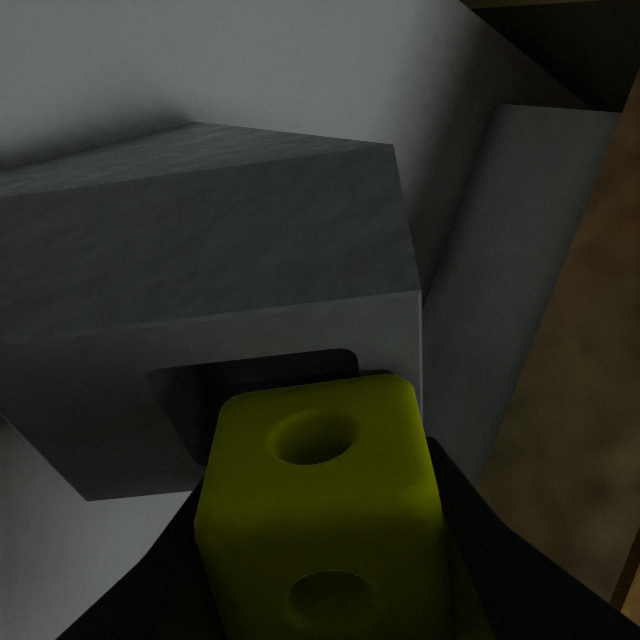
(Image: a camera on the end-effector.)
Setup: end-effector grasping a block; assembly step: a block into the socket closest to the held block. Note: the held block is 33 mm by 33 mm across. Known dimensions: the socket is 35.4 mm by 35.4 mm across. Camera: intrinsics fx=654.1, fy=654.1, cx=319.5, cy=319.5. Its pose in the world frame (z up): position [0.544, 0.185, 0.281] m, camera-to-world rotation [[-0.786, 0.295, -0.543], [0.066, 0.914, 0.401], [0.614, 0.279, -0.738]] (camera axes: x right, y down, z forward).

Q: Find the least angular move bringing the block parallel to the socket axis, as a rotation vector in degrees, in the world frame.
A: [-19, -1, 15]
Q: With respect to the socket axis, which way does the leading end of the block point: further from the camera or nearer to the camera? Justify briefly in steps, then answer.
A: If it were straight, the block would be seen about 62° from end-on
It's seen about 38° from end-on
Its tail end leans 62 - 38 = 24° nearer to the camera, so its leading end points further from the camera
=> further
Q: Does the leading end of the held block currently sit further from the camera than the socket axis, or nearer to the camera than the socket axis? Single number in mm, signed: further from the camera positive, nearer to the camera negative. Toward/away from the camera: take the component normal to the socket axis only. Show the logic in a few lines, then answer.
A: Leading end at x=328, y=453, socket at x=267, y=414
Gap along the axis ≈ 6.0 mm
Pushed straight in, it lands at x=326, y=424
Its miss has a component of 11.4 px further from the camera
Scale that way ≈ 2.79 px/mm
Offset = 11.4 / 2.79 = 4.1 mm
=> 4.1
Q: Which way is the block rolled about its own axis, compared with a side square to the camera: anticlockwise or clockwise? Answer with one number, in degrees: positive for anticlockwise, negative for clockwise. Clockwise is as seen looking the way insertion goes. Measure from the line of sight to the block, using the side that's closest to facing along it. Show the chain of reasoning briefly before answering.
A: Across its leading end, its midline runs from x=241, y=464 to x=416, y=441
Square to the camera, that would run from x=239, y=454 to x=416, y=451
So it's rolled about 8° anticlockwise
=> 8
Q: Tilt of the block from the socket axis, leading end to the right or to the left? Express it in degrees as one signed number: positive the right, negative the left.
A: 3
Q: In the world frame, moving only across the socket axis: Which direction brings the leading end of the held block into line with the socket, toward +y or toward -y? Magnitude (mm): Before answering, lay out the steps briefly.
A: Move to the right ≈ -10.9 mm, along [-0.81, 0.06, 0.58]
Move further from the camera ≈ -4.1 mm, along [-0.22, 0.89, -0.40]
y: -10.9 × 0.06 + -4.1 × 0.89 = -4.3 mm
=> -y, 4.3 mm
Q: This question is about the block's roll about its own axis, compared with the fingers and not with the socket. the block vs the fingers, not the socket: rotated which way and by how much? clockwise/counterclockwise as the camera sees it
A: counterclockwise, 2°
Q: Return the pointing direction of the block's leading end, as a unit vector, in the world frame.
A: [-0.62, -0.05, -0.79]
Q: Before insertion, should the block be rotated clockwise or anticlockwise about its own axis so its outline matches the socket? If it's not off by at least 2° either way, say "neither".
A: neither
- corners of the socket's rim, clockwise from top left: x=139, y=370, x=355, y=346, x=370, y=450, x=198, y=468
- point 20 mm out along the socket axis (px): x=266, y=521
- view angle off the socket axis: 59°
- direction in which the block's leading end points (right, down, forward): [0.00, -0.45, 0.89]
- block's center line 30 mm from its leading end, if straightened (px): x=338, y=630
